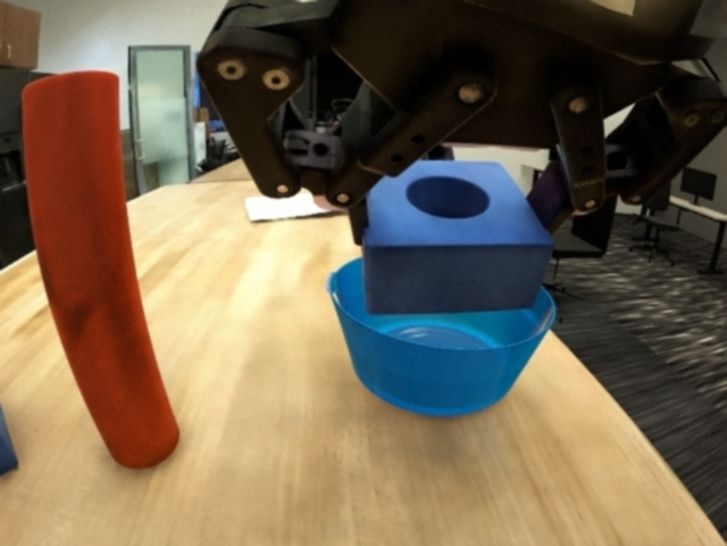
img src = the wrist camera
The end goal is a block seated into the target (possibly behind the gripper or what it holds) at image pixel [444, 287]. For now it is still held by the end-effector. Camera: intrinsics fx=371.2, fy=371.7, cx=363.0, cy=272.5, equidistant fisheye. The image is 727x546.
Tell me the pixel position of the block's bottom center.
(438, 259)
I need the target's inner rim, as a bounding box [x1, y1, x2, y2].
[335, 251, 553, 349]
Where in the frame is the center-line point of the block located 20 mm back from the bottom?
(443, 225)
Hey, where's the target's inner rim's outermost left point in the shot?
(337, 275)
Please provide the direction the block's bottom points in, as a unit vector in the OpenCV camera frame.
[0.02, 0.76, 0.65]
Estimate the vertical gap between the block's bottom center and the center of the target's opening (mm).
16.3 mm
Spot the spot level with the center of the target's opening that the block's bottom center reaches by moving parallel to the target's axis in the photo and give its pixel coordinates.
(435, 288)
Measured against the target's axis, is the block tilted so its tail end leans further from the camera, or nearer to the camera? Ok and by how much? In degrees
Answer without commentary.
Nearer, 18.2°
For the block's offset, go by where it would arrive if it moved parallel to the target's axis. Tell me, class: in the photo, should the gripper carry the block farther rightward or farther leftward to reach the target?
It should carry it farther rightward.
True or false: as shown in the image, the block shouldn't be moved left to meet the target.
True
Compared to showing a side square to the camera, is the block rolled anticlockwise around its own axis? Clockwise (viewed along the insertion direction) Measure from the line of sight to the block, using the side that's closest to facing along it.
Yes
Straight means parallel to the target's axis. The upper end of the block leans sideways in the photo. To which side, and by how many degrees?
Right, 1.7°
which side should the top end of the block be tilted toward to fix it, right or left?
left
